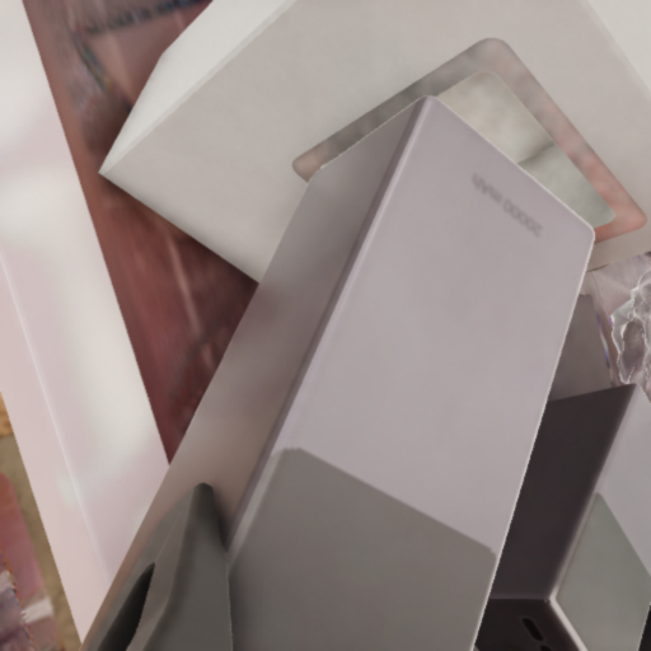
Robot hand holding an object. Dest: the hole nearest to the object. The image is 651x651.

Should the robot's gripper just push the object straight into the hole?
No. Tilt the object's tail end 10 degrees right and 8 degrees closer to the camera, pivoting on its leading end. Turn it 10 degrees clockwise, as seen from its tail end. Shift the object 3.9 mm right and 9.4 mm farther from the camera. Then push it straight in.
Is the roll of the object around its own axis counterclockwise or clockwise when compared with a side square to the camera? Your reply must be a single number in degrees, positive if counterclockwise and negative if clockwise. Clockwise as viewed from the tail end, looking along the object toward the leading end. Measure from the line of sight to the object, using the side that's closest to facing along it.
-28
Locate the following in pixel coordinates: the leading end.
[446, 197]
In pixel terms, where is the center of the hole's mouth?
[463, 193]
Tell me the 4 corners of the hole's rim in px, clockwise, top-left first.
[314, 169], [489, 64], [620, 219], [445, 280]
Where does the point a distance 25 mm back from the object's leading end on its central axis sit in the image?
[410, 286]
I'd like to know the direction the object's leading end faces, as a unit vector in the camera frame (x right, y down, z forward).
[0.38, -0.86, 0.34]
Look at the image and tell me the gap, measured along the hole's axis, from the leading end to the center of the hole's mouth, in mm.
10.6
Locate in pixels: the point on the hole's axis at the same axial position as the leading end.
[457, 225]
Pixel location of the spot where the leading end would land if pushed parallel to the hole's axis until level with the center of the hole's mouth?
[452, 165]
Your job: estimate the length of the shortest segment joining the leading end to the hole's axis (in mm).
10.2
